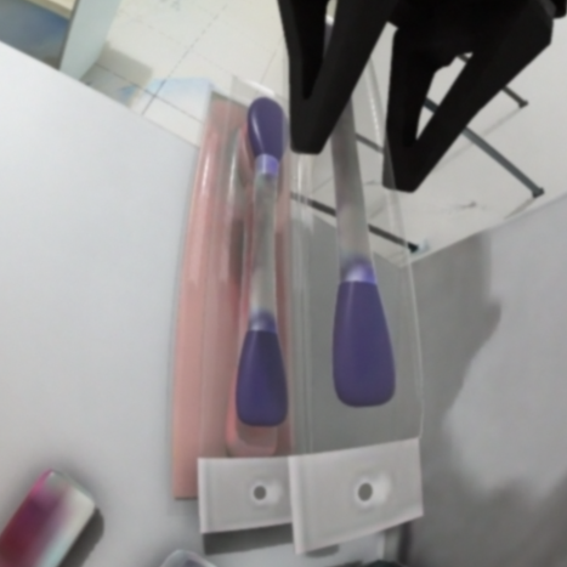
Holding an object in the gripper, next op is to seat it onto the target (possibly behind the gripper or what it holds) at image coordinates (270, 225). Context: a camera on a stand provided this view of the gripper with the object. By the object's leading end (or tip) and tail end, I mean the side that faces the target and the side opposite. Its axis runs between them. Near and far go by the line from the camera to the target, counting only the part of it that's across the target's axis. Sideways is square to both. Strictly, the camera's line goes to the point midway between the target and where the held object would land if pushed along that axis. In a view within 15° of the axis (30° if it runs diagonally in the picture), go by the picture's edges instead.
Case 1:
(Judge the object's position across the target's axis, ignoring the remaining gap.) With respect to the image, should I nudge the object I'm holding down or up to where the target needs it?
up
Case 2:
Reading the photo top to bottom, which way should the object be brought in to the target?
Toward the top
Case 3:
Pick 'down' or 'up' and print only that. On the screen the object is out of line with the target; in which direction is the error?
down
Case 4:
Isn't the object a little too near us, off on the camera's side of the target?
Yes
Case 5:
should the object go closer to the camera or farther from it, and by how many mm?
farther from the camera, 6.2 mm
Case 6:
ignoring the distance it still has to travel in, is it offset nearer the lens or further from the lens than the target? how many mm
nearer the lens, 6.2 mm
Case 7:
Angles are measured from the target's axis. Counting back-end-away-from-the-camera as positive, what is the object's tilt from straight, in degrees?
-5 degrees
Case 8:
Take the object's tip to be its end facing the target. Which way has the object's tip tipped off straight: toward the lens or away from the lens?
Away from the lens, by 5°.
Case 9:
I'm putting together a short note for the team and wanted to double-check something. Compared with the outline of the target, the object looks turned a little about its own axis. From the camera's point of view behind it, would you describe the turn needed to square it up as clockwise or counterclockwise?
Clockwise
